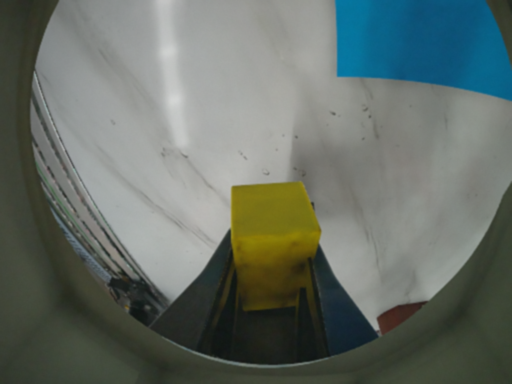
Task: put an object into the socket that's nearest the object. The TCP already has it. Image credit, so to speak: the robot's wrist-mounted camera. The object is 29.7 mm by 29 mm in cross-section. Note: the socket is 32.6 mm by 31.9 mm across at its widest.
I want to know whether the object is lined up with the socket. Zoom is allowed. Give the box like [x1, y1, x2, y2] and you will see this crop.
[170, 150, 360, 340]
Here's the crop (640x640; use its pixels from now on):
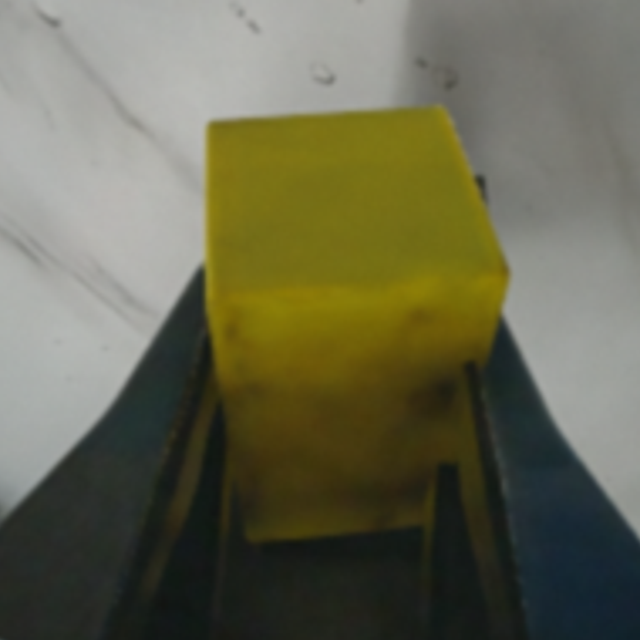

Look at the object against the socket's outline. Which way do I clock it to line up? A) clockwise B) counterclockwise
A

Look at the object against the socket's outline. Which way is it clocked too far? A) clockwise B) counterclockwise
B

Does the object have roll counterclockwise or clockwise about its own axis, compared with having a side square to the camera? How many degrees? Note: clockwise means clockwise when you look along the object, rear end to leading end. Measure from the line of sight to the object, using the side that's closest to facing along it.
counterclockwise, 8.9°

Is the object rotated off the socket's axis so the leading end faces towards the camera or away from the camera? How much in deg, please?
towards, 7.3°

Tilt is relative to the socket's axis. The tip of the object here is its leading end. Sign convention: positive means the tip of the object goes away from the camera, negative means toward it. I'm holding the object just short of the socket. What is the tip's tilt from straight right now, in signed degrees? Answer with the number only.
-7.3

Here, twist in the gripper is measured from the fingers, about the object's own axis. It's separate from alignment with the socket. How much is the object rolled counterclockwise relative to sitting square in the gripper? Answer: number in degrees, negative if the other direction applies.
+9.0

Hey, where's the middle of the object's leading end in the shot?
(332, 455)

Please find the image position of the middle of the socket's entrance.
(358, 470)

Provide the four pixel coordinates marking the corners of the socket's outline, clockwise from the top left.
(269, 383), (450, 389), (456, 560), (253, 554)

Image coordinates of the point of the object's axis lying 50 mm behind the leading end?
(341, 238)

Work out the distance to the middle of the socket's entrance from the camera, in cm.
13.5 cm

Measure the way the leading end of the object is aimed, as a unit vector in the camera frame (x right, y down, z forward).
[0.02, 0.79, 0.61]

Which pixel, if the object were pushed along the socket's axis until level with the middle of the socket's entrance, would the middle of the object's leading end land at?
(331, 470)

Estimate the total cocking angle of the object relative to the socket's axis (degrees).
7.4°
